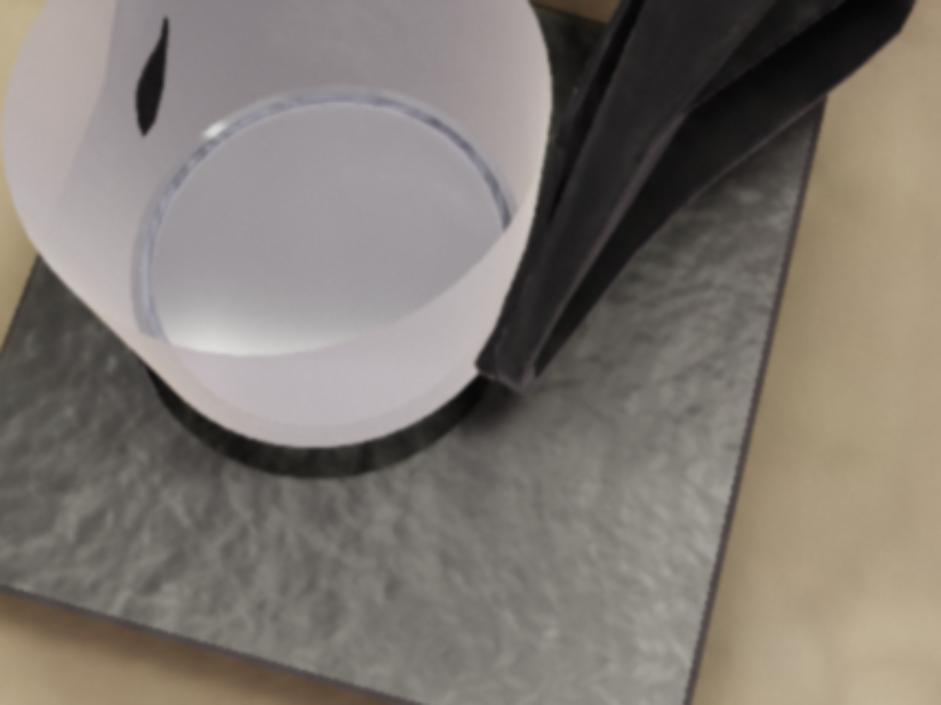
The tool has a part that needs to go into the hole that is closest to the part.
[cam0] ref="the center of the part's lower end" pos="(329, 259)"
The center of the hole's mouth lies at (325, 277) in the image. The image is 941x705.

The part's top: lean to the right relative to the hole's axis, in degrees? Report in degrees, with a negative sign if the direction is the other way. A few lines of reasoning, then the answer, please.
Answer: Leading end at (329, 259)
30 mm back along its center line: (298, 159)
If it were straight, that would be at (327, 207)
The difference has a component of 31.8 px to the left
At about 8.48 px/mm, that's 31.8 / 8.48 = 3.8 mm
Its top leans asin(3.8 / 30) = 7° that way, so its leading end points to the right
Answer: -7
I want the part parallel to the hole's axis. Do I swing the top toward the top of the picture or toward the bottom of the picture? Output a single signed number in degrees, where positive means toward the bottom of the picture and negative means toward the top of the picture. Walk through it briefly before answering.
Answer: Leading end at (329, 259)
30 mm back along its center line: (298, 159)
If it were straight, that would be at (327, 207)
The difference has a component of 49.3 px toward the top of the picture
At about 8.14 px/mm, that's 49.3 / 8.14 = 6.1 mm
Its top leans asin(6.1 / 30) = 12° that way, so its leading end points toward the bottom of the picture
Answer: 12
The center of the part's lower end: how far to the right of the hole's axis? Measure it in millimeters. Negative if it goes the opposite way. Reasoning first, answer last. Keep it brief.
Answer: Leading end at (329, 259), hole at (325, 277)
Gap along the axis ≈ 10.1 mm
Pushed straight in, it lands at (330, 274)
Its miss has a component of 4.5 px to the right
Scale that way ≈ 7.1 px/mm
Offset = 4.5 / 7.1 = 0.6 mm
Answer: 0.6
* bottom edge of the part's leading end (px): (315, 451)
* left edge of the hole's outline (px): (123, 272)
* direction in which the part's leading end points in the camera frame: [0.00, 0.49, 0.87]
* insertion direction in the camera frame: [-0.12, 0.30, 0.95]
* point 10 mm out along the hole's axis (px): (324, 262)
